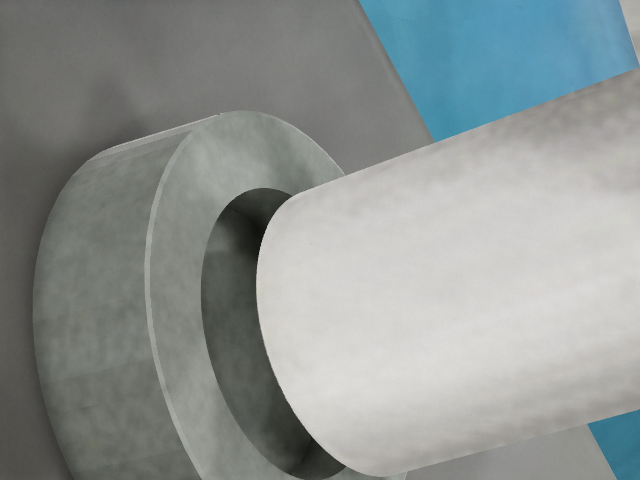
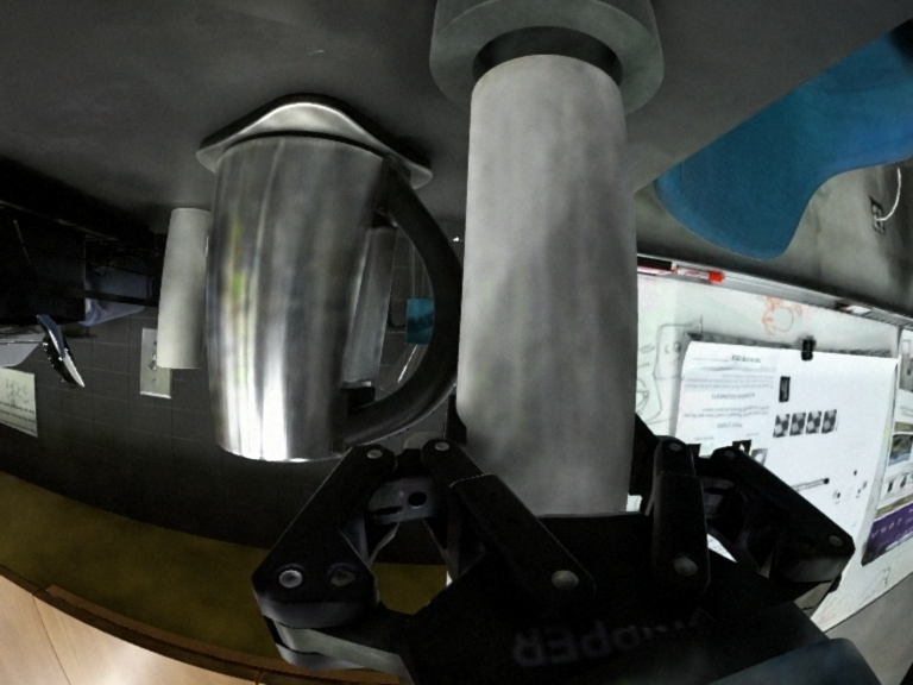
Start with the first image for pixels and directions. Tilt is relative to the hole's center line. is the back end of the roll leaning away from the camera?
no

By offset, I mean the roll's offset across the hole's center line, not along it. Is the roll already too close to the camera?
No

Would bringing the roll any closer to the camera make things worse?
No

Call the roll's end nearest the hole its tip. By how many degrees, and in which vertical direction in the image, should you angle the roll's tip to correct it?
4° up

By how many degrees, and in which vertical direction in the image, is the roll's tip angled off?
4° down

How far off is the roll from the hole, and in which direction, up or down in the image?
3 mm down

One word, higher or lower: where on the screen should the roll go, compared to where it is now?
higher
